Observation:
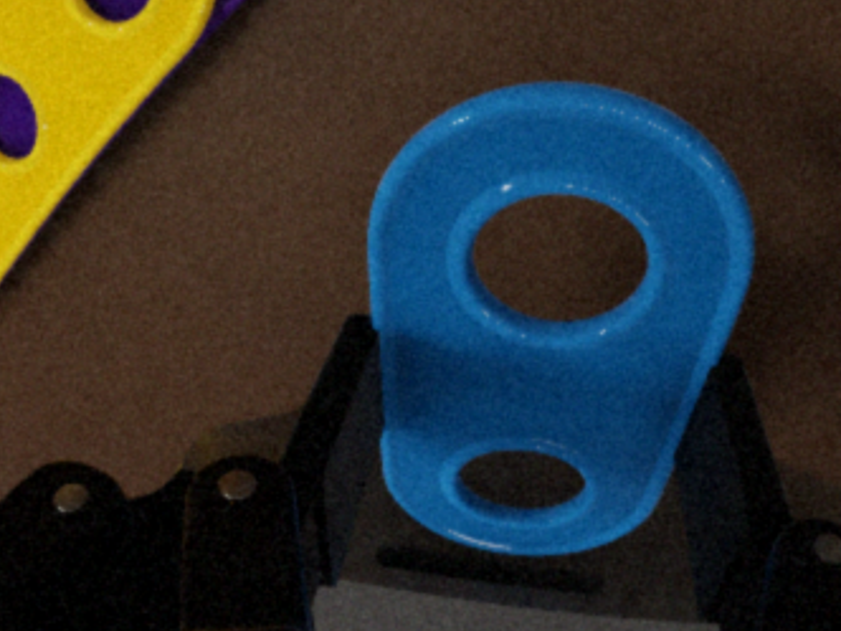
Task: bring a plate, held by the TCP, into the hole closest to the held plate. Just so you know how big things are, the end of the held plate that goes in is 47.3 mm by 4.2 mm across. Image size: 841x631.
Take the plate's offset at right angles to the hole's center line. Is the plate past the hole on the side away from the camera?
Yes

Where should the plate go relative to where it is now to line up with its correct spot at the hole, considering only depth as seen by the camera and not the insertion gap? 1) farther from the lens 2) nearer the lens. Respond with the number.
2

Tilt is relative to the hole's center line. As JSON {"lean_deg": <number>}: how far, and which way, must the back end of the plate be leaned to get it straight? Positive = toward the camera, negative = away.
{"lean_deg": -11}

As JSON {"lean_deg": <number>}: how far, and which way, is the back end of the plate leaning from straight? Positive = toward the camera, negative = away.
{"lean_deg": 11}

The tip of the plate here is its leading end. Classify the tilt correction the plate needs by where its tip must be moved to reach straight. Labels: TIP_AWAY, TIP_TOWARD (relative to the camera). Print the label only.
TIP_TOWARD

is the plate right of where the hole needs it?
yes
